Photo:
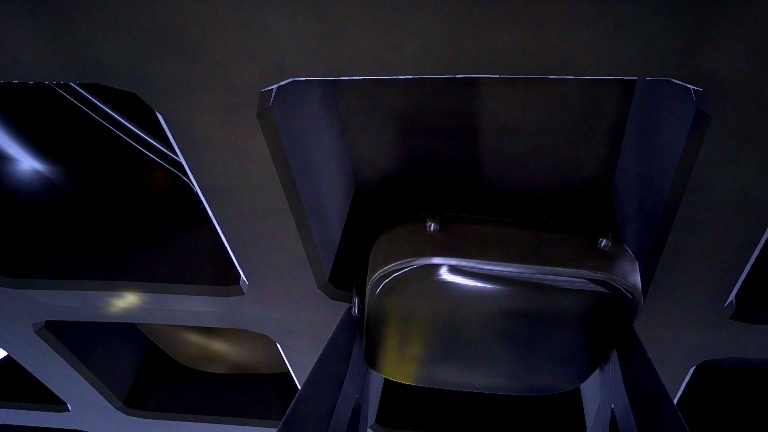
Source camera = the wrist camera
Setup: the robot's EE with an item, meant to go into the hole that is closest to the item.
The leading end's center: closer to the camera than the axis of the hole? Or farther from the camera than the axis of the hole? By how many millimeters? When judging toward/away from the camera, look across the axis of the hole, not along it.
10.4 mm farther
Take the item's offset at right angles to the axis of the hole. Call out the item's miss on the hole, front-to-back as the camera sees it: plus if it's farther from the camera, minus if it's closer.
+10.4 mm
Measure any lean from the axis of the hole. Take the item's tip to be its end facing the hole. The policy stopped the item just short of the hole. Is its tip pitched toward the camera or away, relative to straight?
Its tip is pitched toward the camera.
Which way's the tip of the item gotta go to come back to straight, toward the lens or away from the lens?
Away
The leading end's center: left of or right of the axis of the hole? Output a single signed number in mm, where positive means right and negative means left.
2.6
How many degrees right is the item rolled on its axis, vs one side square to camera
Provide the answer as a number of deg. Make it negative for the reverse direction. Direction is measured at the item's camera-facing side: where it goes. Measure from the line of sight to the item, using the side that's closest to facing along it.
9.4
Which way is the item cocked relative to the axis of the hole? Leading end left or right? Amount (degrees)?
1.0 degrees left
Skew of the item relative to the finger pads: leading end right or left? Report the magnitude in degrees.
0.4 degrees left
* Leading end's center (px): (488, 279)
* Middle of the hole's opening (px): (475, 219)
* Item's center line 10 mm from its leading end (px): (488, 333)
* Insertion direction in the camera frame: [0.10, -0.82, 0.56]
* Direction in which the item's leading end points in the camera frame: [0.08, -0.85, 0.52]
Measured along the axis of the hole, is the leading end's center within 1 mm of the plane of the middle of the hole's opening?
No
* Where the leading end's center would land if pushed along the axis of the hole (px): (489, 253)
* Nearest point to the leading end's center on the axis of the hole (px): (473, 246)
